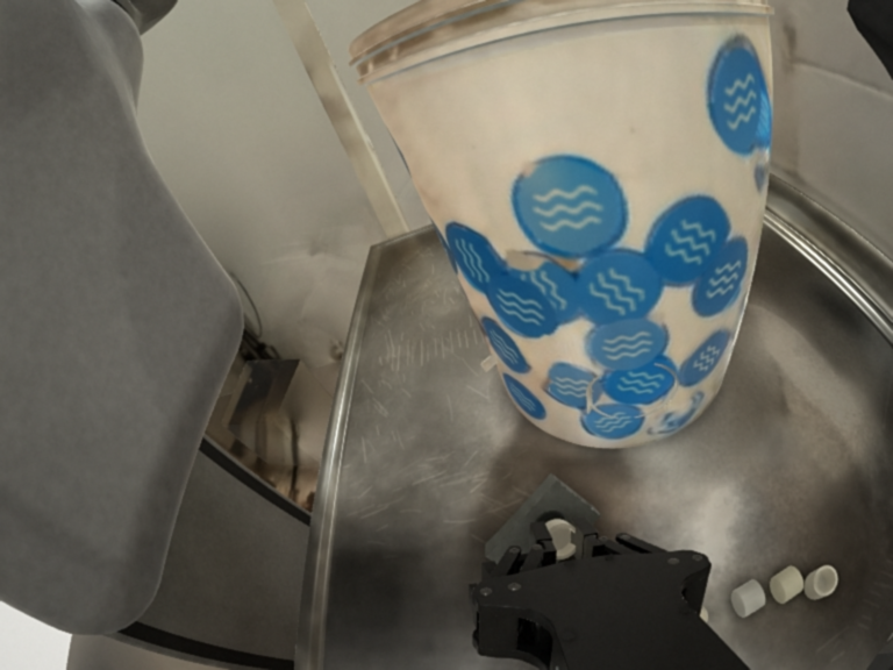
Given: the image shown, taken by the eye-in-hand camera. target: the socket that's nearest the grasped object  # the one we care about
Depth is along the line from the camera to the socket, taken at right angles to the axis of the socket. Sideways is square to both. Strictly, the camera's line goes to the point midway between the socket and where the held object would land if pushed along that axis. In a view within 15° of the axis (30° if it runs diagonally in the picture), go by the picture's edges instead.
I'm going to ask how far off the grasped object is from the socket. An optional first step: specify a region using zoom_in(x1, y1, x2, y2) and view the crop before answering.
zoom_in(510, 480, 630, 600)
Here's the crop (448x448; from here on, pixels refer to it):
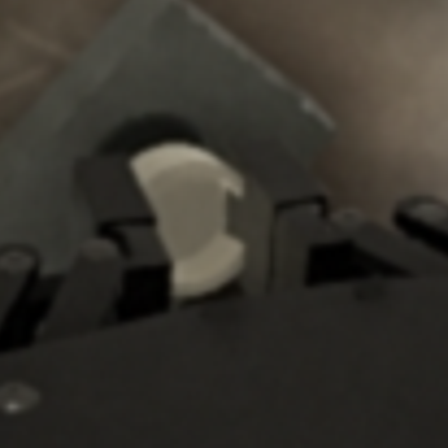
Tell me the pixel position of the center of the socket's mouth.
(151, 172)
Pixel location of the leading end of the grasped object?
(168, 207)
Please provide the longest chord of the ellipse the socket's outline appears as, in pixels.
130
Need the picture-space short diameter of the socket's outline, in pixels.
112
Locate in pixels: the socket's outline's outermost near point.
(128, 119)
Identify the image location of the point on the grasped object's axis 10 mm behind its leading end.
(184, 222)
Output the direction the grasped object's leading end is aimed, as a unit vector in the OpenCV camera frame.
[0.05, 0.30, 0.95]
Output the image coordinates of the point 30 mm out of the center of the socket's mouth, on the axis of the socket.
(187, 253)
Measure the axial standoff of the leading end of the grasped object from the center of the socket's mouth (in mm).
14.5
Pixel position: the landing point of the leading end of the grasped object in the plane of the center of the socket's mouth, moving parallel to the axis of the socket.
(152, 170)
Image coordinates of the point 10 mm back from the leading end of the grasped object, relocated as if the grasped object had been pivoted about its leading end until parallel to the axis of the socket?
(181, 235)
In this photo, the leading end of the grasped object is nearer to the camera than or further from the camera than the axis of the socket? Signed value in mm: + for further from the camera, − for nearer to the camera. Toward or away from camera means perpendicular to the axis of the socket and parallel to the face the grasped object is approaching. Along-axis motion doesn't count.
-0.2
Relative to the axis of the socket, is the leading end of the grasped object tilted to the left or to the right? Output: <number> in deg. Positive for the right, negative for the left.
-7
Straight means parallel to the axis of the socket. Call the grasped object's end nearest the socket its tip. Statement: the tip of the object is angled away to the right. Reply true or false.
false
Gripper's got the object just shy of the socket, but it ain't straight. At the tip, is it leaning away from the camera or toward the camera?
Away
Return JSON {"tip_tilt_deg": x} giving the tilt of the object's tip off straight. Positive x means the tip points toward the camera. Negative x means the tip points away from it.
{"tip_tilt_deg": -9}
